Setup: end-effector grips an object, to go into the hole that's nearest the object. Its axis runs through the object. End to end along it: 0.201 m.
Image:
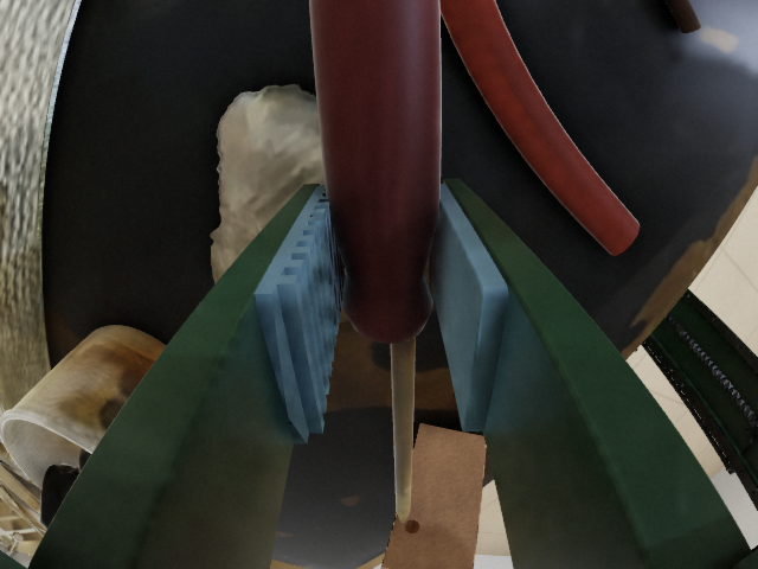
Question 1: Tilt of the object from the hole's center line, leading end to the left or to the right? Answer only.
right
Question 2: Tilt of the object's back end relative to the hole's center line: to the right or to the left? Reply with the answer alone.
left
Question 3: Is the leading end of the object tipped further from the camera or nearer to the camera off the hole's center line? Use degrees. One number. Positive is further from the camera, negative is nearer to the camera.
6
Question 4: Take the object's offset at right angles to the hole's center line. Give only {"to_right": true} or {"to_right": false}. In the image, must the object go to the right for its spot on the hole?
{"to_right": true}
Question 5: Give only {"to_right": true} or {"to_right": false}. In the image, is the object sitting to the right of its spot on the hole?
{"to_right": false}
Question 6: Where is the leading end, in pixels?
(403, 520)
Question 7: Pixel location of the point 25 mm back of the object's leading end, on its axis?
(402, 497)
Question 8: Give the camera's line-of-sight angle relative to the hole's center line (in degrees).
27
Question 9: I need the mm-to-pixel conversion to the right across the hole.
2.2
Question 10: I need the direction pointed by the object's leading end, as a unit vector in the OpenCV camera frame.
[0.05, 0.84, 0.54]
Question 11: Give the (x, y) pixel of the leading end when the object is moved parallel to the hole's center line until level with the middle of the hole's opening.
(401, 525)
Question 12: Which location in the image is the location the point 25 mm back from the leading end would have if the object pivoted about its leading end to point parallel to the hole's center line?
(411, 494)
